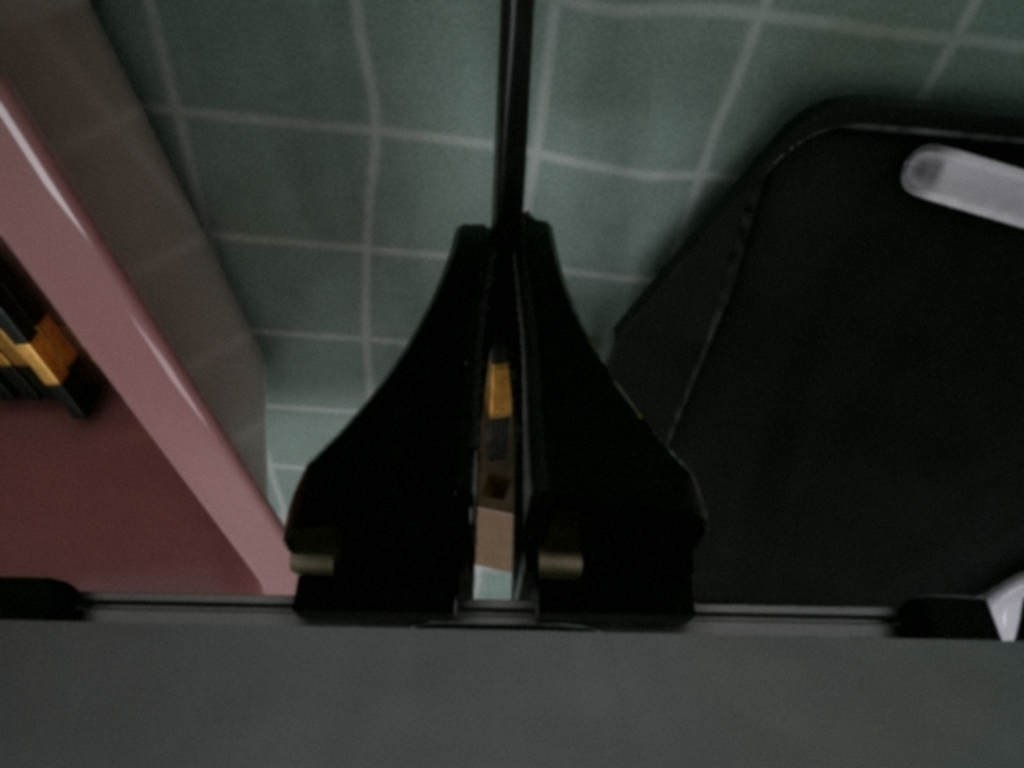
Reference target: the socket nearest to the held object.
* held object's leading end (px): (495, 453)
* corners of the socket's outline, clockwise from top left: (488, 473), (512, 477), (504, 500), (480, 496)
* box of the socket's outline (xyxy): [480, 473, 512, 500]
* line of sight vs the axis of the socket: 35°
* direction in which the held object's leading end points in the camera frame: [-0.05, 0.70, 0.71]
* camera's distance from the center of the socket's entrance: 18.5 cm

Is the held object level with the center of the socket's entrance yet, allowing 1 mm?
no
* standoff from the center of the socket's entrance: 8.0 mm
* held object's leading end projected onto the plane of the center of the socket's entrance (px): (498, 470)
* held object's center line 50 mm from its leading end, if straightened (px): (473, 310)

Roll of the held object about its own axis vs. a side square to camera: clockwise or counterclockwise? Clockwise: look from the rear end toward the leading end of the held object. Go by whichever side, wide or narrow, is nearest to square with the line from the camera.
counterclockwise

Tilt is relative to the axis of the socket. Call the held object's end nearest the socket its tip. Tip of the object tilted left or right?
Left

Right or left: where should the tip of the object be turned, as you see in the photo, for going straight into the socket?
right

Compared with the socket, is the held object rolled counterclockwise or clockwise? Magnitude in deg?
counterclockwise, 29°

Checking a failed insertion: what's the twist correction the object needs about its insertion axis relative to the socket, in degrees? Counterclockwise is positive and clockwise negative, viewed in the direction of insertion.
-29°

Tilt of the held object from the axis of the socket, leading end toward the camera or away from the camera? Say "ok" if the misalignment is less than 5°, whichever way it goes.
ok

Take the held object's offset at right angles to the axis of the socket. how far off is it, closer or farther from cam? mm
farther, 5.1 mm

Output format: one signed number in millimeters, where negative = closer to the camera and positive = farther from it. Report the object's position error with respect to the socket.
5.1

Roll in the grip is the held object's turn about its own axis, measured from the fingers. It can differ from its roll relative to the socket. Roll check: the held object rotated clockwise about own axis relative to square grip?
no
